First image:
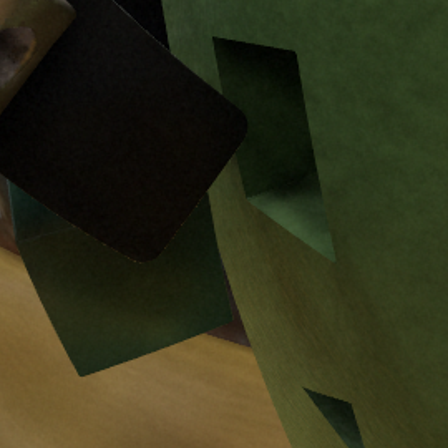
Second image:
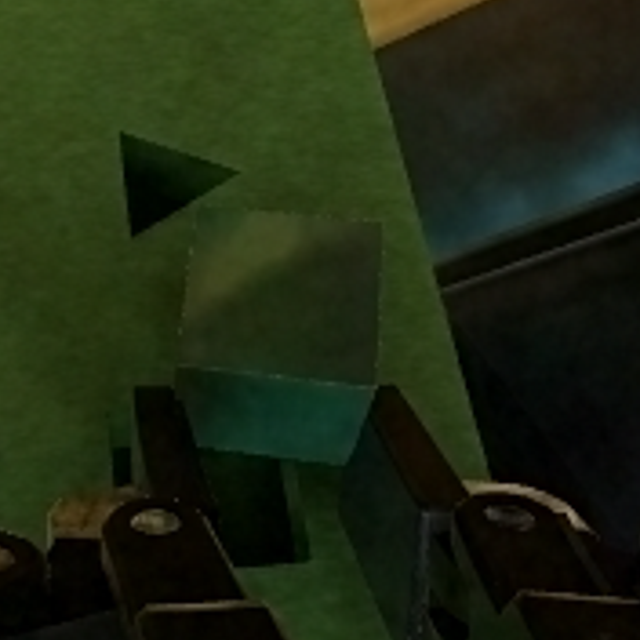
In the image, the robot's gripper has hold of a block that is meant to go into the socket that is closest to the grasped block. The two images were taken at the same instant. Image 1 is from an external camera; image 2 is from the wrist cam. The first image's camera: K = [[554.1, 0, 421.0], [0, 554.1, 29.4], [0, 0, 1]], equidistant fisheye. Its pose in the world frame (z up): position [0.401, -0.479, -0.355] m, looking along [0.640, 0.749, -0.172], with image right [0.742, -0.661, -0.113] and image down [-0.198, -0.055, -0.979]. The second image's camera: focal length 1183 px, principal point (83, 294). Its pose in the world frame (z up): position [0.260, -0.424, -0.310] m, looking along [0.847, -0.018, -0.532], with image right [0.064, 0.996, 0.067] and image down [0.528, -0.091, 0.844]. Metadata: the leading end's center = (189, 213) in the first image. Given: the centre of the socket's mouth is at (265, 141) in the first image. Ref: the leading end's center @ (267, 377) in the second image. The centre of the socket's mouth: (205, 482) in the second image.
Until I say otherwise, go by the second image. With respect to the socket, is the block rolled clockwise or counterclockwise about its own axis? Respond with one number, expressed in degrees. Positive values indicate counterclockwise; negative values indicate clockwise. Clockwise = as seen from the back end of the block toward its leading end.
-13

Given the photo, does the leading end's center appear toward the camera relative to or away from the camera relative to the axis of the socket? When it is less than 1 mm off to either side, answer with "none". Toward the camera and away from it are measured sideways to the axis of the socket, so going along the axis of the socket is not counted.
away

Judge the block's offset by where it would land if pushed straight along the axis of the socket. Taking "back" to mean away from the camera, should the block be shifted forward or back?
forward

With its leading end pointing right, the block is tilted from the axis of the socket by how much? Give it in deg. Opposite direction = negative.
-1

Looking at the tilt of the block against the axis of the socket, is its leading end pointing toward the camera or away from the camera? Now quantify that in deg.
away, 1 degree

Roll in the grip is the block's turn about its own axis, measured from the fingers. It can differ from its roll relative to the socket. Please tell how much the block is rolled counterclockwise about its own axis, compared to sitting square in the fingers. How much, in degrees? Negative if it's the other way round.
-10
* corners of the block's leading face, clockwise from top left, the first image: (152, 107), (208, 187), (235, 321), (176, 230)
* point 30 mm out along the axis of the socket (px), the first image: (55, 207)
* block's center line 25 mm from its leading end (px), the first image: (35, 259)
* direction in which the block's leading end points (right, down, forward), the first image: [0.75, -0.17, 0.64]
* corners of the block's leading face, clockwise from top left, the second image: (192, 296), (356, 314), (348, 467), (172, 444)
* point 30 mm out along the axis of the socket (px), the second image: (210, 391)
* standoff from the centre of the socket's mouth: 11.0 mm
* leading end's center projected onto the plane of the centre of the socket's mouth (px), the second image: (262, 410)
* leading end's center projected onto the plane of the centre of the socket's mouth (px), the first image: (251, 190)

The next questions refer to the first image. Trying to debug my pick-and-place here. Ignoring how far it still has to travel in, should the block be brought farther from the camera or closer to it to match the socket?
Closer

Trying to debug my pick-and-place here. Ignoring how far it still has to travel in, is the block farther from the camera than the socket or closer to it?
Farther
